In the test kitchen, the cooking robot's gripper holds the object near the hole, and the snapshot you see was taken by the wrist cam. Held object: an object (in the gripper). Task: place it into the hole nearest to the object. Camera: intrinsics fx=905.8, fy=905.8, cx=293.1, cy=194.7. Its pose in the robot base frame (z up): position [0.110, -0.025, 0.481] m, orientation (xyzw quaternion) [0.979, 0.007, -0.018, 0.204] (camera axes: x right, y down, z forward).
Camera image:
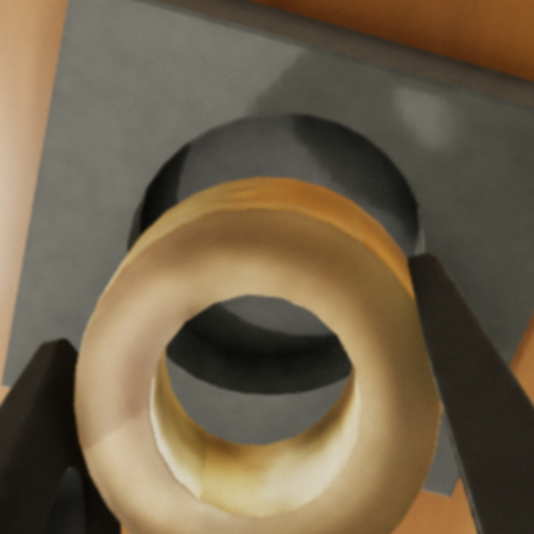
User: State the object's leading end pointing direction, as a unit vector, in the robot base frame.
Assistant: [0.04, -0.20, -0.98]
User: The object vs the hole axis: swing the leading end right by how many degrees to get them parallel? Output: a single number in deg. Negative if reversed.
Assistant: -4
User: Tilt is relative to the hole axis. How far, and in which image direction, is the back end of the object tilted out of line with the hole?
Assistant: 4° to the left
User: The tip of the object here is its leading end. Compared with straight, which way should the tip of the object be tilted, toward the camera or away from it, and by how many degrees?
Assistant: Toward the camera, 11°
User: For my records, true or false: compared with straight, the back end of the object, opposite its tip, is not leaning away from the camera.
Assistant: True
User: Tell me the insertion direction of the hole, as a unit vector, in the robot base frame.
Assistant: [0.00, 0.00, -1.00]
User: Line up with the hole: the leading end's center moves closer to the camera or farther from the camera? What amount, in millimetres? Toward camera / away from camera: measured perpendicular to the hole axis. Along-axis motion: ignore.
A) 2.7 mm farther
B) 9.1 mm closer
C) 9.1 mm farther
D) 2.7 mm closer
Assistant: A
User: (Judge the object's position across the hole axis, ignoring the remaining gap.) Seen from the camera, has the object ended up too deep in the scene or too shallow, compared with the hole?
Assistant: Too shallow
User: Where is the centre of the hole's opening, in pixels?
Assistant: x=273, y=264
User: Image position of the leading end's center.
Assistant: x=258, y=351
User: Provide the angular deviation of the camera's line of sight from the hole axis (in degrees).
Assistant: 28 degrees
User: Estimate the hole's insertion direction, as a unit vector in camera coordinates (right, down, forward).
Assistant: [0.04, -0.40, 0.92]
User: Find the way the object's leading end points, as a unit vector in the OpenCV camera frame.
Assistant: [0.08, -0.20, 0.98]
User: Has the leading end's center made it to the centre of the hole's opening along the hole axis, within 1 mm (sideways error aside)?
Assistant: No
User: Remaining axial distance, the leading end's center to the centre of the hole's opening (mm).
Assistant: 29.4 mm
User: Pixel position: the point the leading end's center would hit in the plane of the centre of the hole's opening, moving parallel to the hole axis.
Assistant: x=271, y=248
